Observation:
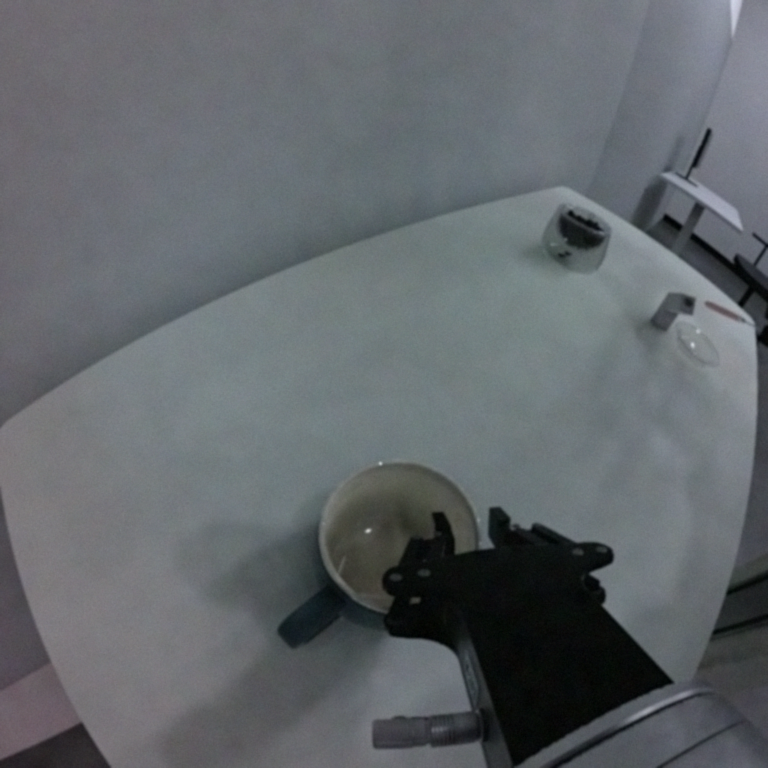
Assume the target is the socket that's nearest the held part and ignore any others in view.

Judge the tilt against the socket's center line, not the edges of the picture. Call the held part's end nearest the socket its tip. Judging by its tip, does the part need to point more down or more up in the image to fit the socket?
down
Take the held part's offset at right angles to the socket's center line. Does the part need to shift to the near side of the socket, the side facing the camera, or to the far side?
near
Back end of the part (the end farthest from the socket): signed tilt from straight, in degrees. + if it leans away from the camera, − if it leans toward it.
13.8°
